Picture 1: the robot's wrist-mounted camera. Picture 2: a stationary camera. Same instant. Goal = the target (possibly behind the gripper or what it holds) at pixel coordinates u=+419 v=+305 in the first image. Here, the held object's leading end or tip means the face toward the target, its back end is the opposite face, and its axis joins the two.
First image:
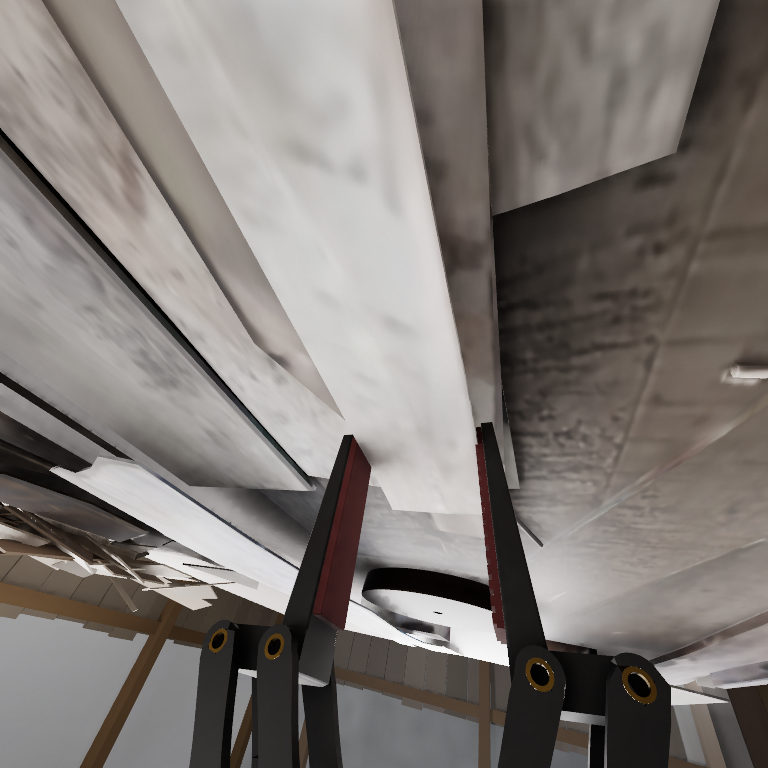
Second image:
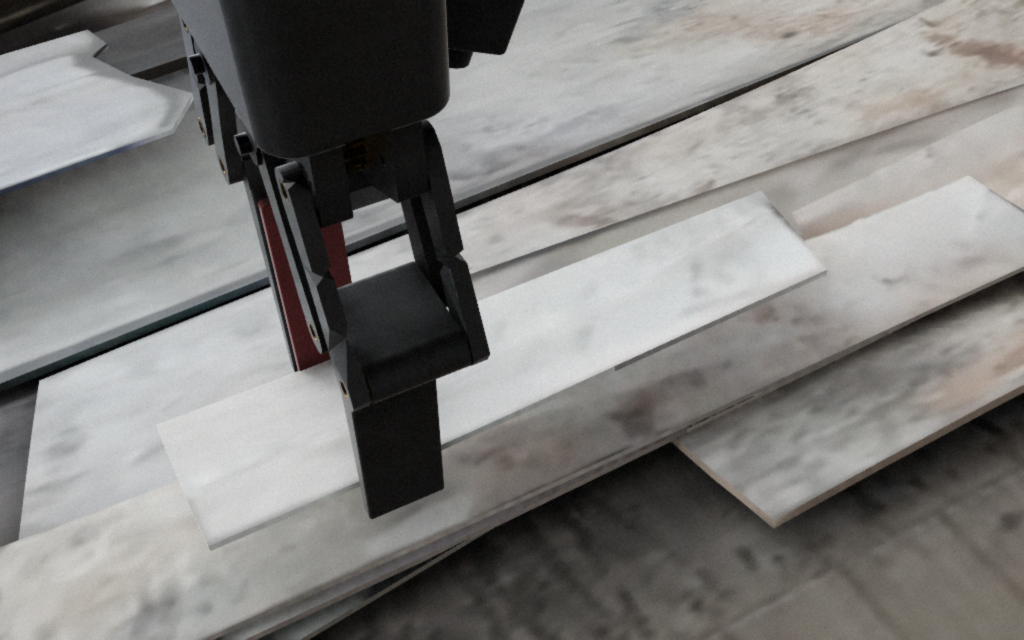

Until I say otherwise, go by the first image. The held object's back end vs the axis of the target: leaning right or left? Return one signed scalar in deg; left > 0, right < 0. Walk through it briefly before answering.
Leading end at x=384, y=360
10 mm back along its center line: x=377, y=381
If it were straight, that would be at x=378, y=382
The difference has a component of 0.7 px left
At about 3.12 px/mm, that's 0.7 / 3.12 = 0.2 mm
Its back end leans asin(0.2 / 10) = 1° that way, so its leading end points right
Final answer: 1
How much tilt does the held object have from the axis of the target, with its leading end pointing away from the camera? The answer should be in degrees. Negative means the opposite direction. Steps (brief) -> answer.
If it were straight, the held object would be seen about 46° from end-on
It's seen about 45° from end-on
Its back end leans 46 - 45 = 1° towards the camera, so its leading end points away from the camera
Final answer: 1
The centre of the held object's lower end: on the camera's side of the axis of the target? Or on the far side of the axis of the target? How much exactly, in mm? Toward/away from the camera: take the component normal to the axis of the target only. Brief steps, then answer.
The first image: leading end at x=384, y=360, target at x=419, y=305
The second image: leading end at x=528, y=344, target at x=566, y=407
Let g be the gap along the axis, d the offset away from the first image's camera, and s the offset to the right in the first image
s ≈ -7.2 mm
In the first image it looks 20.1 mm out along the axis: 0.58 g + 0.81 d + 0.04 s = 20.1
In the second image it looks -8.8 mm across the axis (right is positive): -1.0 d - 0.05 s = -8.8
Solving: g = 22.4 mm, d = 9.2 mm
Final answer: far side, 9.2 mm
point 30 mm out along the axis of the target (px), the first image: x=406, y=363
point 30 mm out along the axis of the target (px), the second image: x=555, y=339
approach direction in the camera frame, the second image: [0.13, 0.74, 0.66]
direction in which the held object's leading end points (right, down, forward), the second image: [0.11, 0.75, 0.65]
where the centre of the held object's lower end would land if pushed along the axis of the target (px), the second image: x=536, y=394
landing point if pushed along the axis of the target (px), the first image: x=395, y=320
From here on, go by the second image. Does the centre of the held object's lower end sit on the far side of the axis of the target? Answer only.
yes
